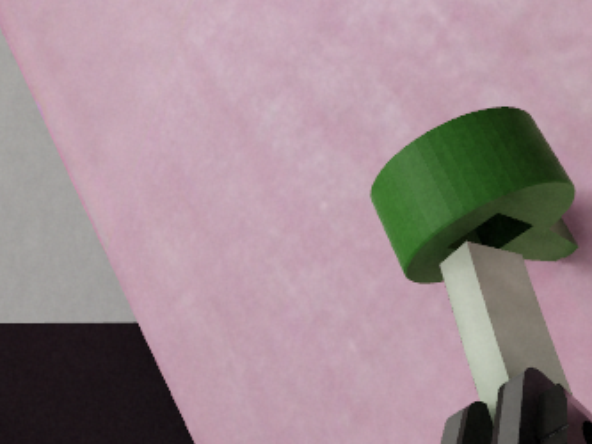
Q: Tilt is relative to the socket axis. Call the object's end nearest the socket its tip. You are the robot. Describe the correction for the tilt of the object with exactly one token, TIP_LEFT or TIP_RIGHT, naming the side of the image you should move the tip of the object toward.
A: TIP_LEFT
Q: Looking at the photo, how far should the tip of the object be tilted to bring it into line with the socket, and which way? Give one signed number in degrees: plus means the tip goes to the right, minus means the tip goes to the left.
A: -6.1°
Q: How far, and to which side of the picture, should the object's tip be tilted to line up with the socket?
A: 6.1° to the left
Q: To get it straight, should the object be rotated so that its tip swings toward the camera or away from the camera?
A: Toward the camera
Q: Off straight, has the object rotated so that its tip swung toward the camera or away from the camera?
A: Away from the camera
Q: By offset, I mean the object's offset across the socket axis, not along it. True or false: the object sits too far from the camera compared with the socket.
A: False
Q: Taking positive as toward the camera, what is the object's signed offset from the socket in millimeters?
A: +4.2 mm
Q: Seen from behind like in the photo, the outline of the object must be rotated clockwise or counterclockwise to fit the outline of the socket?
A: clockwise
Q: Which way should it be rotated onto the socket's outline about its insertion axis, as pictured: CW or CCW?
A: CW
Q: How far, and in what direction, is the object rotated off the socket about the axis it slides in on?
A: 14.5 degrees counterclockwise
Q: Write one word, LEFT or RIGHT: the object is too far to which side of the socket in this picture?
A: LEFT
